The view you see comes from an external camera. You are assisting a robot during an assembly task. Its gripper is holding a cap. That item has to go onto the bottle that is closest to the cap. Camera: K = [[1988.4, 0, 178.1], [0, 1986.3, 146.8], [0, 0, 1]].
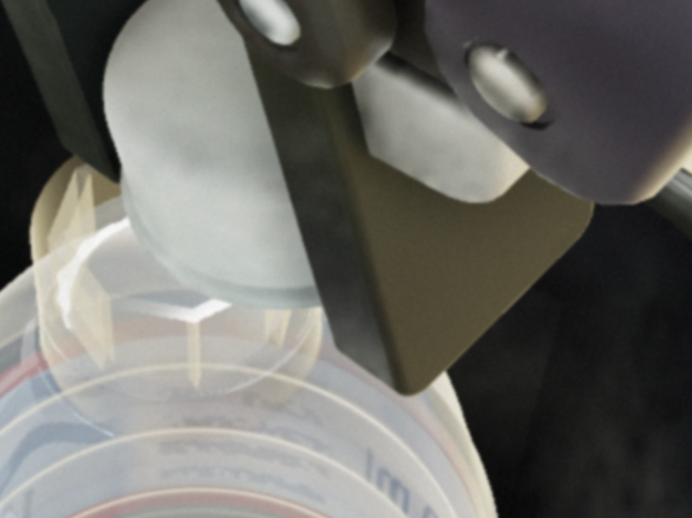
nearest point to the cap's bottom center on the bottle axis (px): [170, 91]
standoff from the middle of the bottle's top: 16 mm
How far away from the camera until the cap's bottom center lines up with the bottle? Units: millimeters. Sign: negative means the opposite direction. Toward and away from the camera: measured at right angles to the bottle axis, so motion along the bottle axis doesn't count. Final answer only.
8
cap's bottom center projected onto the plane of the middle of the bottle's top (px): [302, 290]
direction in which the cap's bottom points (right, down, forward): [0.22, 0.64, 0.73]
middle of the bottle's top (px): [176, 223]
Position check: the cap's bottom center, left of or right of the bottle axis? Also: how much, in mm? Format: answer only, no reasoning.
right, 11 mm
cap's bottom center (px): [306, 159]
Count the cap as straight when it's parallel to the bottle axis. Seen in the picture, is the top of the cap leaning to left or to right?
left
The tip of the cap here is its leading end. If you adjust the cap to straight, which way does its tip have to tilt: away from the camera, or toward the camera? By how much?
Toward the camera, 3 degrees
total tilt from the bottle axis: 12 degrees
